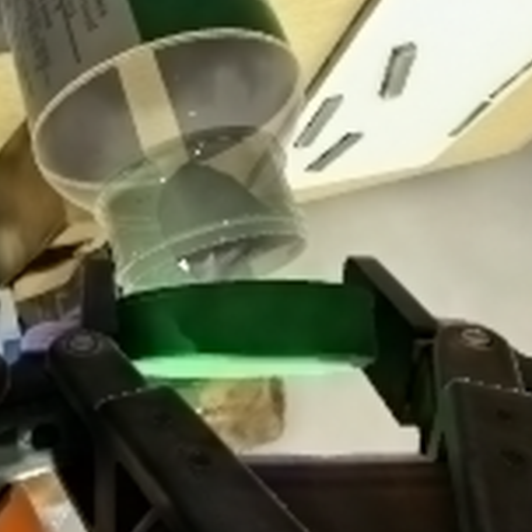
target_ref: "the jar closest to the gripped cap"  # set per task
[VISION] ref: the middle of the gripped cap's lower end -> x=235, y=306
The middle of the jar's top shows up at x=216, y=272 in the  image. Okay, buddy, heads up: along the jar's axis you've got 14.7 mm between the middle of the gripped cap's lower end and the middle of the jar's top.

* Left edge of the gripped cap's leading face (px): x=109, y=312
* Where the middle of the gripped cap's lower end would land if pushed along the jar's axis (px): x=215, y=247
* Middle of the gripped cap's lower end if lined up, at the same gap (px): x=234, y=324
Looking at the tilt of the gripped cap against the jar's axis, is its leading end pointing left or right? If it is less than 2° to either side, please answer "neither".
Right
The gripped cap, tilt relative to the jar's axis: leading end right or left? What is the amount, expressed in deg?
14° right
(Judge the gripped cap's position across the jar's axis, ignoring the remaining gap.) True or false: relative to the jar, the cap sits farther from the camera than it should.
False
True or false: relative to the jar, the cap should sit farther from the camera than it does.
True
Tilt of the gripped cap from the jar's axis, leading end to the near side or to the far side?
Near side
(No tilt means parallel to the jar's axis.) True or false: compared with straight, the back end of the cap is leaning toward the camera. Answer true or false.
false
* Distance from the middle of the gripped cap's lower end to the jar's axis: 22.9 mm
